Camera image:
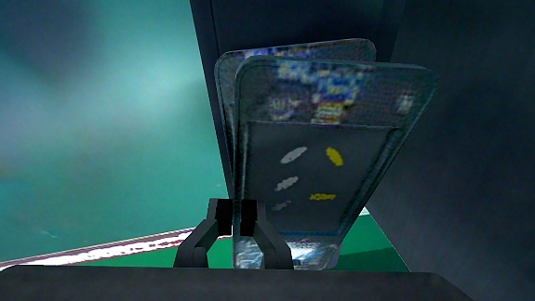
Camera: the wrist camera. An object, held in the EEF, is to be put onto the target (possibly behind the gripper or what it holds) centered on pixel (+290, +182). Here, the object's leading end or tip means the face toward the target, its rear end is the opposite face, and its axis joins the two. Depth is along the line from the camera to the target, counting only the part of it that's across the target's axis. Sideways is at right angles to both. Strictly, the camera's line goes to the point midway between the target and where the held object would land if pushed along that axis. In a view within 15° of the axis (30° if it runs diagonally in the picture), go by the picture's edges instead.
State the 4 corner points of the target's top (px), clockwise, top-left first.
(209, 53), (382, 35), (332, 249), (244, 255)
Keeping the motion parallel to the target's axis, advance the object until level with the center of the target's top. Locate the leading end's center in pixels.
(291, 186)
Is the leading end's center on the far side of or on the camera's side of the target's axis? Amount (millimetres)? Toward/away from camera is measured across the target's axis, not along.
far side, 4.0 mm
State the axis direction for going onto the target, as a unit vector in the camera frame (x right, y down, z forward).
[-0.02, -0.55, 0.83]
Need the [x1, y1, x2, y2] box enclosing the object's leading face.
[232, 52, 433, 260]
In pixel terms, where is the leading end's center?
(294, 198)
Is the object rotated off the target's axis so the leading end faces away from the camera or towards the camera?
towards
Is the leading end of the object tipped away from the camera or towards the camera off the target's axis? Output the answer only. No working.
towards
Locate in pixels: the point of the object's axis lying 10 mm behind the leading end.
(297, 209)
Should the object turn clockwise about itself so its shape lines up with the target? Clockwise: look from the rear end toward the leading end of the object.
no
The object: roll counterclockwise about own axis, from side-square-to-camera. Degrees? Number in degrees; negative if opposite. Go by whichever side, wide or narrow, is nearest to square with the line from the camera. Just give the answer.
-21.2
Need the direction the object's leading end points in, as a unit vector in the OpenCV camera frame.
[-0.01, -0.63, 0.78]
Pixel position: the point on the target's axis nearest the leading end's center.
(294, 194)
